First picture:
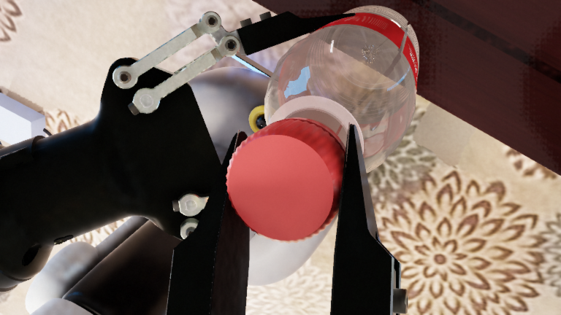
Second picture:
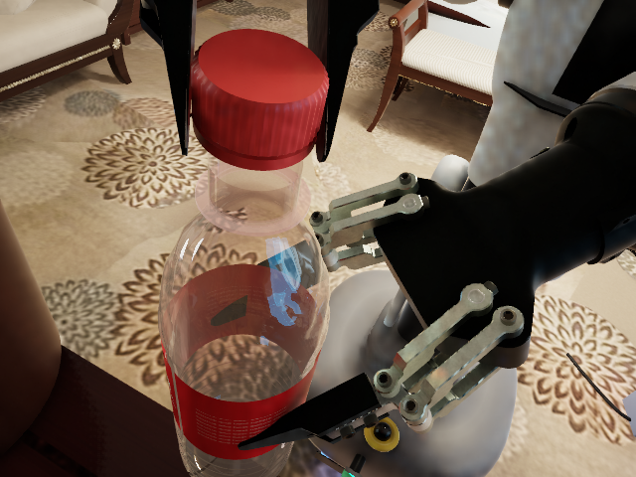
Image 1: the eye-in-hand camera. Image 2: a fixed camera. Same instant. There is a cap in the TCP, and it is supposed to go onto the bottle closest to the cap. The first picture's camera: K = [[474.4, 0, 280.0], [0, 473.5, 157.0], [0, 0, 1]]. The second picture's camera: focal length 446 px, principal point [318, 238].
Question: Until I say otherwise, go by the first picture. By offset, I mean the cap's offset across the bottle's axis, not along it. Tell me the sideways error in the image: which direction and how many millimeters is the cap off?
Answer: Right, 0.8 mm

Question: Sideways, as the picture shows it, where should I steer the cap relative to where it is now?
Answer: Further left

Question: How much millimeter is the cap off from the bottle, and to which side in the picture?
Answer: 0.8 mm to the right

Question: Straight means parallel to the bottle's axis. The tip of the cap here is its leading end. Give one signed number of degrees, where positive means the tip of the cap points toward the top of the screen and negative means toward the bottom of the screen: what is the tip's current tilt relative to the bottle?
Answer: -8

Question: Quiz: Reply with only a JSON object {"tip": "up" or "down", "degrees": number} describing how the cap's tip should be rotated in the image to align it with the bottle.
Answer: {"tip": "up", "degrees": 8}

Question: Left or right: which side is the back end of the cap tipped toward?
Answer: Left
